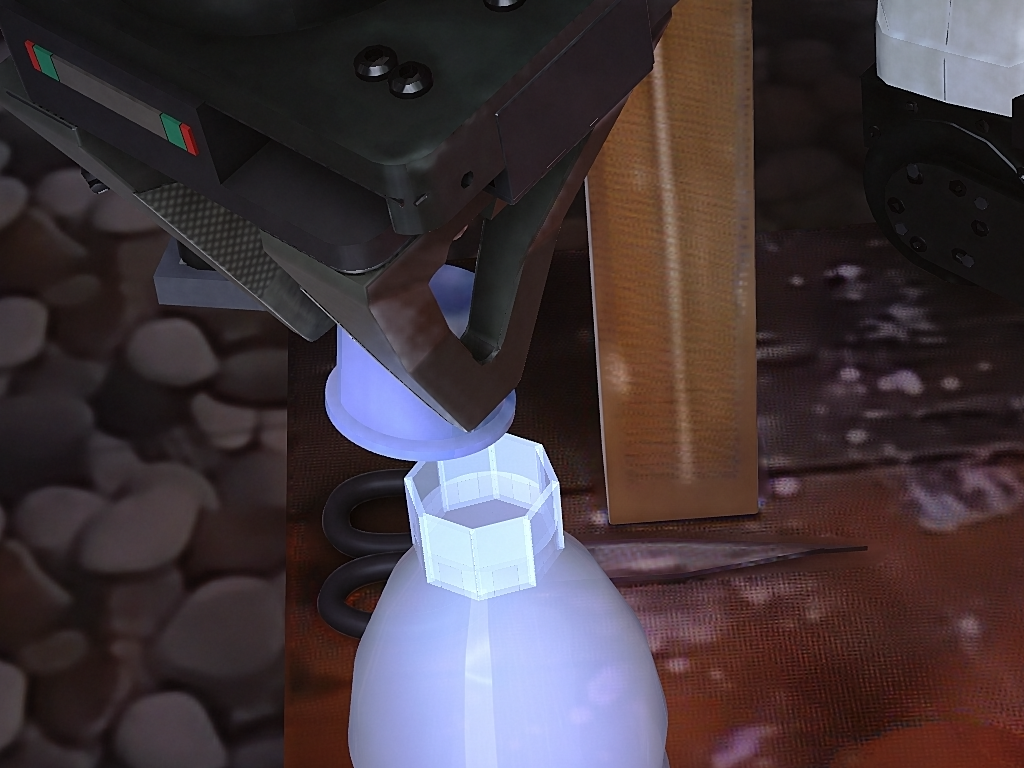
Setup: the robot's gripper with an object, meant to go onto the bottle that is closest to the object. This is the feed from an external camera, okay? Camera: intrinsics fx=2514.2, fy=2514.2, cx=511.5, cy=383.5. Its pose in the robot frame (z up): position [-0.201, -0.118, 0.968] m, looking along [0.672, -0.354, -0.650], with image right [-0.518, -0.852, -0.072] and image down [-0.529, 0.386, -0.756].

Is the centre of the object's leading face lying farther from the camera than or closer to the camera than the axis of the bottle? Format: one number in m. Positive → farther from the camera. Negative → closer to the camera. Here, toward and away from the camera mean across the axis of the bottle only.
+0.0032
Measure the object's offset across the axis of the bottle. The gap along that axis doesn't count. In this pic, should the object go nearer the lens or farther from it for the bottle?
Nearer
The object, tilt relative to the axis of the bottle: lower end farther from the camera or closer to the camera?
Closer
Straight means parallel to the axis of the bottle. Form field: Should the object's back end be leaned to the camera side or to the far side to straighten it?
The back end should be leaned 4° to the camera side.
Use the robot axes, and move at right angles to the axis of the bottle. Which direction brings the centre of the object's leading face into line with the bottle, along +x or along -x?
-x
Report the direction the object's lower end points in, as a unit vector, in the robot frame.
[0.01, 0.17, -0.99]
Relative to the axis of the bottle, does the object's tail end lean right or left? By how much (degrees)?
Right, 9 deg
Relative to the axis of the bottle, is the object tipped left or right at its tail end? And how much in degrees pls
Right, 9 deg
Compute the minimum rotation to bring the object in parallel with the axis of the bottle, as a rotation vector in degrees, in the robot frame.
[-10, 0, 0]
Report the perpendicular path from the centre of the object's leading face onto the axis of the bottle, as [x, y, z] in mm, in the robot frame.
[-6.8, -6.7, 0.0]
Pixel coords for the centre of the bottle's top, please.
[481, 480]
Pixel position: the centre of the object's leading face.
[420, 402]
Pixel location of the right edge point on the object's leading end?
[514, 403]
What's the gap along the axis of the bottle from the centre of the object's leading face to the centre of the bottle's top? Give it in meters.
0.0169 m
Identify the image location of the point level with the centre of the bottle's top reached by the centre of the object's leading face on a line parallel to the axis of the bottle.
[429, 474]
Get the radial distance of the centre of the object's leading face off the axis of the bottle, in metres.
0.0096 m
